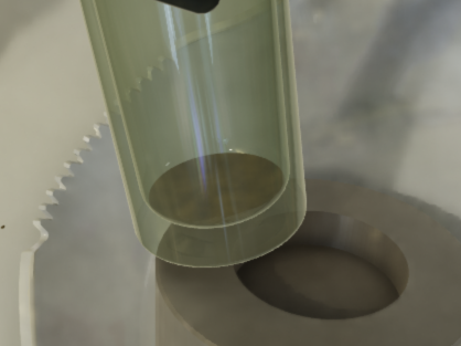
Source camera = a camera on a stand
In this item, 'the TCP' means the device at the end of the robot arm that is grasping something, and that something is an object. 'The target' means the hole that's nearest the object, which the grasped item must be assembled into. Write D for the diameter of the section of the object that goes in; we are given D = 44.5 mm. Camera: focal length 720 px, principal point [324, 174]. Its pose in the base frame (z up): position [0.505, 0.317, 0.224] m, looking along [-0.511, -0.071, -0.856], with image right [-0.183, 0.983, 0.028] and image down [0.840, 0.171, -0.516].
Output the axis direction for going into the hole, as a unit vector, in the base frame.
[0.49, 0.00, -0.87]
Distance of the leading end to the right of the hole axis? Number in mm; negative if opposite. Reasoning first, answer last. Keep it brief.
Leading end at [222, 217], hole at [321, 259]
Gap along the axis ≈ 4.8 mm
Pushed straight in, it lands at [221, 232]
Its miss has a component of 101.6 px left
Scale that way ≈ 3.84 px/mm
Offset = 101.6 / 3.84 = 26.5 mm
Final answer: -26.5
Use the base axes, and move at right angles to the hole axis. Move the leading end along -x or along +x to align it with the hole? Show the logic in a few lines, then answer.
Move right ≈ 26.5 mm, along [-0.14, 0.99, -0.08]
Move to the far side ≈ -8.1 mm, along [-0.86, -0.16, -0.49]
x: 26.5 × -0.14 + -8.1 × -0.86 = 3.3 mm
Final answer: +x
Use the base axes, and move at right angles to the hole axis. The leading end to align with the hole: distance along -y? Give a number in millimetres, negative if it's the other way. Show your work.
Move right ≈ 26.5 mm, along [-0.14, 0.99, -0.08]
Move to the far side ≈ -8.1 mm, along [-0.86, -0.16, -0.49]
y: 26.5 × 0.99 + -8.1 × -0.16 = 27.5 mm
Final answer: -27.5
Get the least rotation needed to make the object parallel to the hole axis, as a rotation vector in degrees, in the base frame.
[-8, -3, -5]
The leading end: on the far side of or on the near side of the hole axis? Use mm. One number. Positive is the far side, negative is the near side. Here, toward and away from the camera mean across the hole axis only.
8.1
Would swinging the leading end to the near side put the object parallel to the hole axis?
Yes
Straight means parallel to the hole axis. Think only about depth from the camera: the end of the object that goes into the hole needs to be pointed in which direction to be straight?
Toward the camera
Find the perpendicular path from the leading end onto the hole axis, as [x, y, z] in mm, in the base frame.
[3.4, 27.4, 1.9]
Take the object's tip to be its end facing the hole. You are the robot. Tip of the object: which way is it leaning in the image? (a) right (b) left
a
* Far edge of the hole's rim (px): [320, 211]
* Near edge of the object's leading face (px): [212, 271]
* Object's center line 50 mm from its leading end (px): [192, 34]
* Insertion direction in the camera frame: [-0.11, 0.86, 0.49]
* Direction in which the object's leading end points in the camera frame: [0.06, 0.85, 0.52]
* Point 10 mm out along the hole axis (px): [325, 227]
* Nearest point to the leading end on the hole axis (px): [323, 244]
